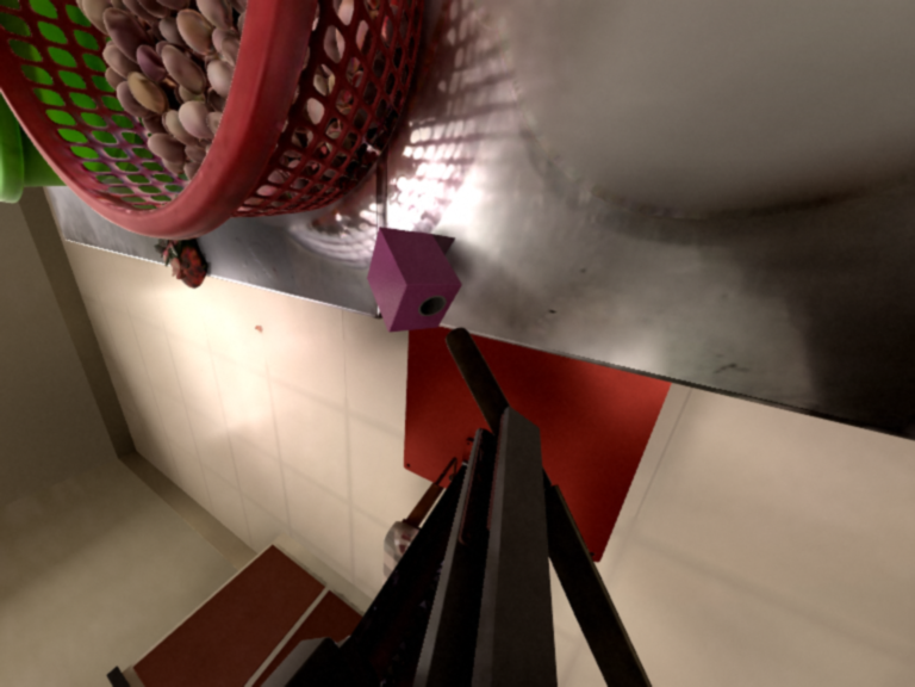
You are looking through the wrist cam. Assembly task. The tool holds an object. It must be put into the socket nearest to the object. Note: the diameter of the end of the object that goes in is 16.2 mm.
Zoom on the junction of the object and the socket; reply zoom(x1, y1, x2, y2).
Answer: zoom(330, 260, 520, 450)
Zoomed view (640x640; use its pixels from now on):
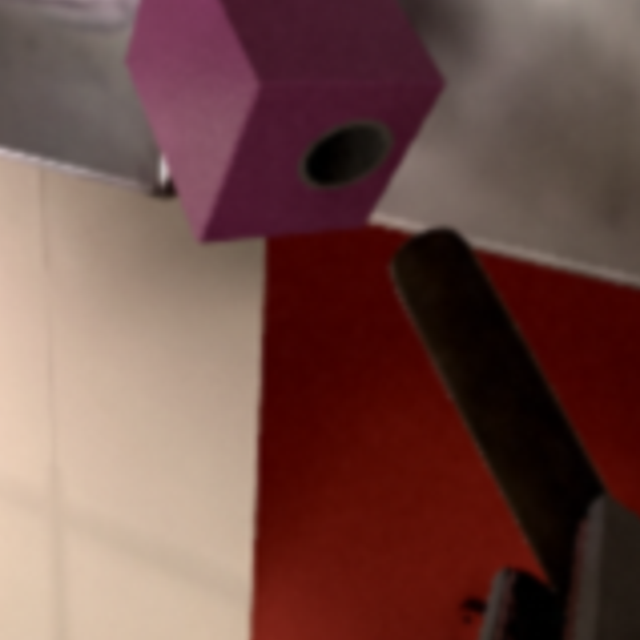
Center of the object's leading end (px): [423, 248]
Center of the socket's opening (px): [346, 155]
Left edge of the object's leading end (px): [388, 266]
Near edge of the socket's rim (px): [333, 132]
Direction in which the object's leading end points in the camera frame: [-0.42, -0.79, 0.44]
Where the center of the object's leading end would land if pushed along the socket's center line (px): [370, 149]
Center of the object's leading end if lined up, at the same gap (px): [397, 256]

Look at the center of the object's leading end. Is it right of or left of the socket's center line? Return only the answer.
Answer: Right

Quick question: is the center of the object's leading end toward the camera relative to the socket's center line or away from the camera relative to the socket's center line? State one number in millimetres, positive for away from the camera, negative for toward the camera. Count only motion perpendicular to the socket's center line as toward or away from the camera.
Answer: 2
